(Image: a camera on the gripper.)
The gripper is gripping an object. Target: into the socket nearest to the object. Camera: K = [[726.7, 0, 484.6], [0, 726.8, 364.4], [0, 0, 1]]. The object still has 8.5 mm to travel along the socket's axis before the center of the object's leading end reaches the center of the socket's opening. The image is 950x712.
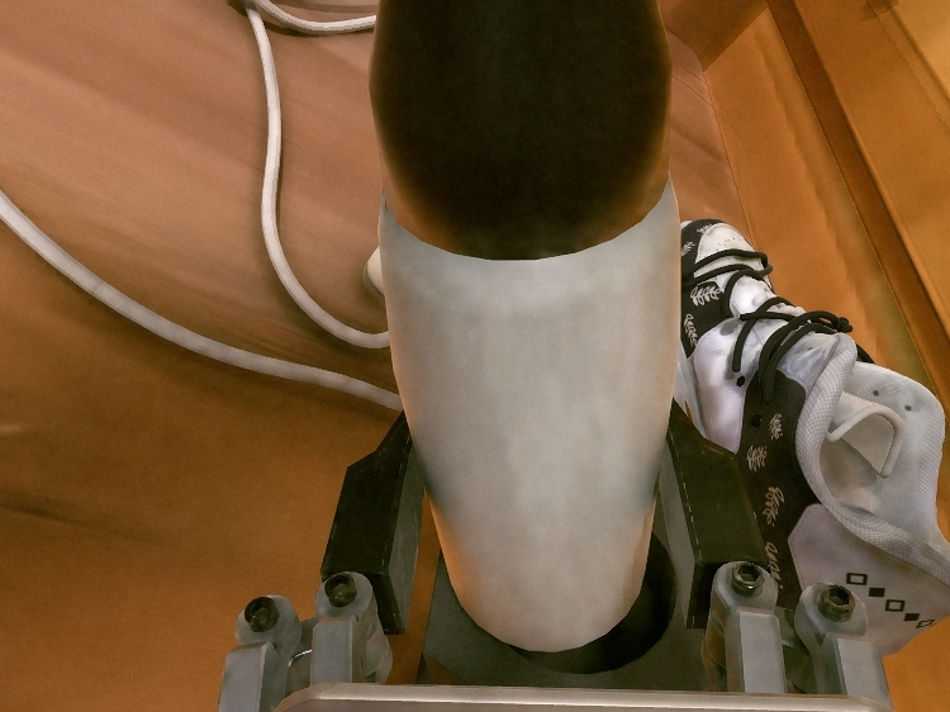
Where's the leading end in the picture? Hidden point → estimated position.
(545, 560)

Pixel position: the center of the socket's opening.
(576, 578)

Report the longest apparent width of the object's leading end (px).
188 px

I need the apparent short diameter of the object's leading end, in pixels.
172 px

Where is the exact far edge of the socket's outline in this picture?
(572, 499)

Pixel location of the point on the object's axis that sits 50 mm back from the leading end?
(539, 458)

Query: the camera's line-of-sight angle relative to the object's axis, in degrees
27.4°

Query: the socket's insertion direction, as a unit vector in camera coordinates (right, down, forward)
[0.09, 0.74, 0.67]

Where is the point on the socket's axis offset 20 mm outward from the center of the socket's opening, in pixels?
(576, 538)

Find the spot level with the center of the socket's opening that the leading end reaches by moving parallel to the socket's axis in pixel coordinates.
(546, 576)

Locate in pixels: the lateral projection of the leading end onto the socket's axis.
(576, 561)

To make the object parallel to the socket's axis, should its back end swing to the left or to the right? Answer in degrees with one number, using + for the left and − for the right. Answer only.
0.3

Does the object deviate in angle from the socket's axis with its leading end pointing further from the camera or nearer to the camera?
further
